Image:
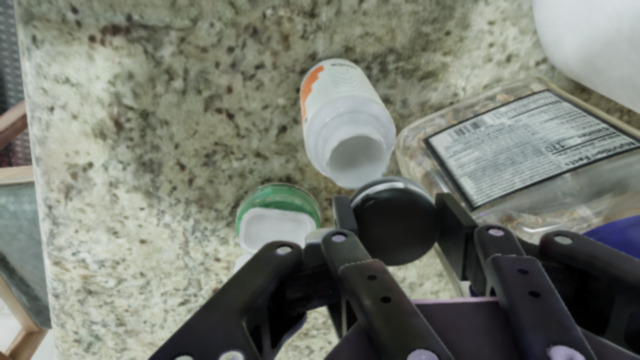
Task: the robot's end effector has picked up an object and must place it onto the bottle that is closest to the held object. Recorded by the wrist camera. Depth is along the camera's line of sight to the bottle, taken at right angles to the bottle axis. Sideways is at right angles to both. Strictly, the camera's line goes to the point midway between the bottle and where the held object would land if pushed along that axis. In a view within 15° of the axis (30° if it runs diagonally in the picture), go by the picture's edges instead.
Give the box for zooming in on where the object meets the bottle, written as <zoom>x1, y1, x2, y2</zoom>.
<zoom>270, 120, 470, 320</zoom>
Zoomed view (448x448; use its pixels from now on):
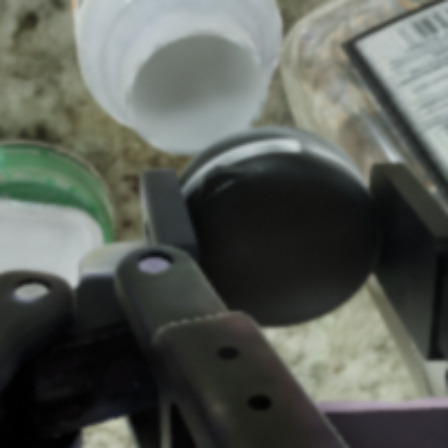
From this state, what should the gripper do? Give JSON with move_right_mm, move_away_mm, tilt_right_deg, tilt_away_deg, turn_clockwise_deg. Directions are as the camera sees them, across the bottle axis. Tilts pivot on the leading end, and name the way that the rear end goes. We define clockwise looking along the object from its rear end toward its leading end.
{"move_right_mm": -5.4, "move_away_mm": -16.8, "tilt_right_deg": 4, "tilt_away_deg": 4, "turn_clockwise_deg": 0}
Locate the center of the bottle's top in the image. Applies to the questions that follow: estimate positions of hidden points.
[196, 95]
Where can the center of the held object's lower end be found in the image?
[266, 210]
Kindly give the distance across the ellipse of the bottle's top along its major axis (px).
145 px
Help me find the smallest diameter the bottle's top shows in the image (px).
122 px
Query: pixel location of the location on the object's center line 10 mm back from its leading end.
[274, 239]
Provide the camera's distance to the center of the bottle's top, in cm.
18.5 cm
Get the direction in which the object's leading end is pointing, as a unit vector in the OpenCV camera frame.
[0.00, -0.49, 0.87]
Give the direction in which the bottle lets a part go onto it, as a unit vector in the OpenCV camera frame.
[-0.08, -0.53, 0.84]
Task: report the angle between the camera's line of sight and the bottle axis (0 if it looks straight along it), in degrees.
31 degrees
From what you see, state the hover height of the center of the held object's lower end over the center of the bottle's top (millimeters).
24 mm
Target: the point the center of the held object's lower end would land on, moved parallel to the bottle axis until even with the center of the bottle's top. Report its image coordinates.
[241, 146]
